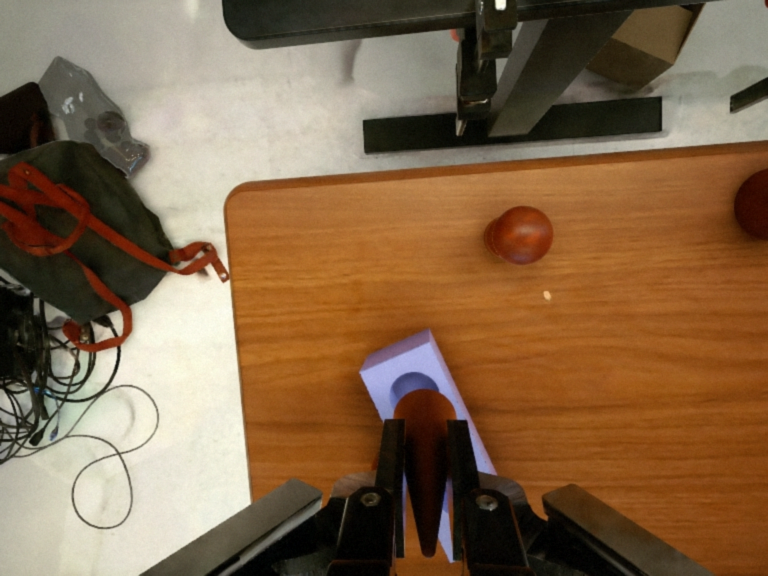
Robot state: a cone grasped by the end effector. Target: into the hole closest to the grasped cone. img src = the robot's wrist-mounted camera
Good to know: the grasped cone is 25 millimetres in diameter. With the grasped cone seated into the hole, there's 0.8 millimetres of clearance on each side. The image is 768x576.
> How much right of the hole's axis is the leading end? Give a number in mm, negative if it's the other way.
+5.0

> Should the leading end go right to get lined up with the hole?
No

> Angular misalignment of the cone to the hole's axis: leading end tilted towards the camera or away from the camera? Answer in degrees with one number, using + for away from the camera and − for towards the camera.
-1

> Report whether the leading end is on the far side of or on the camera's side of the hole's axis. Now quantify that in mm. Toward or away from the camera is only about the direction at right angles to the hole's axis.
Camera's side, 10.7 mm

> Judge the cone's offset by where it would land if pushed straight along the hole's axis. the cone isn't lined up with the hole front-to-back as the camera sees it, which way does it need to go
back, away from the camera

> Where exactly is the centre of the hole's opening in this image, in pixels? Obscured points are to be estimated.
(414, 396)

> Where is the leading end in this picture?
(424, 419)

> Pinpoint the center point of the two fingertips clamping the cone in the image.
(425, 445)

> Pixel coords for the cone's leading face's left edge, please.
(393, 417)

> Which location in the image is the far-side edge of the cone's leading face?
(423, 449)

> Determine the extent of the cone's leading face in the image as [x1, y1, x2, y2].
[393, 388, 456, 449]

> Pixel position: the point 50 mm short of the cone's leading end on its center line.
(426, 490)

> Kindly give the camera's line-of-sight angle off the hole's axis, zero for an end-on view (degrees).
19°

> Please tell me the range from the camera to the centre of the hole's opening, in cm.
24.3 cm

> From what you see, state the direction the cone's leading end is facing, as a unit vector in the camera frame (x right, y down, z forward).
[0.08, -0.11, 0.99]

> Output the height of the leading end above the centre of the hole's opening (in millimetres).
56.6 mm

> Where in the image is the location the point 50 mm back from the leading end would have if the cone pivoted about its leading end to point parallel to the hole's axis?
(424, 487)
